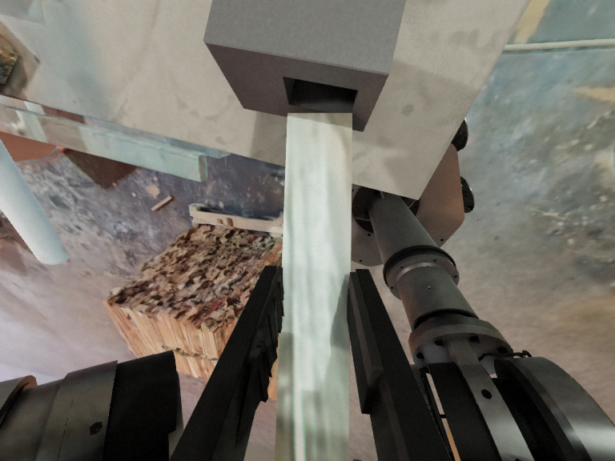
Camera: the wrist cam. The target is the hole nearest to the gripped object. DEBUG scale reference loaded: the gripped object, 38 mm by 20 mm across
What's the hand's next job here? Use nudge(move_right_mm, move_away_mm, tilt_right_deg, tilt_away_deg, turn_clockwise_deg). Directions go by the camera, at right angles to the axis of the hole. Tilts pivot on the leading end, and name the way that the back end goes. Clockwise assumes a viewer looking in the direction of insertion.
nudge(-3.0, -16.1, -11, 5, 0)
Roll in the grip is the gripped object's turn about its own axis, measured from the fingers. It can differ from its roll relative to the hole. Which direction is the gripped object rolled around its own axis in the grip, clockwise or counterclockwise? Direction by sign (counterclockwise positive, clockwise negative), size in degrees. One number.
-1
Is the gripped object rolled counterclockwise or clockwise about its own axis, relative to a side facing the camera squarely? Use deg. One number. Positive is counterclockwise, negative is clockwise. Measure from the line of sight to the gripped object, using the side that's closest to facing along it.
0
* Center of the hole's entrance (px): (319, 98)
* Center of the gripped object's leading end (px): (319, 123)
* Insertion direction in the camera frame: [0.22, -0.97, 0.00]
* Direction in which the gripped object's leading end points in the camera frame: [0.03, -1.00, 0.07]
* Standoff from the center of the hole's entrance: 4.5 mm
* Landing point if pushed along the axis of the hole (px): (320, 116)
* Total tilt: 12 deg
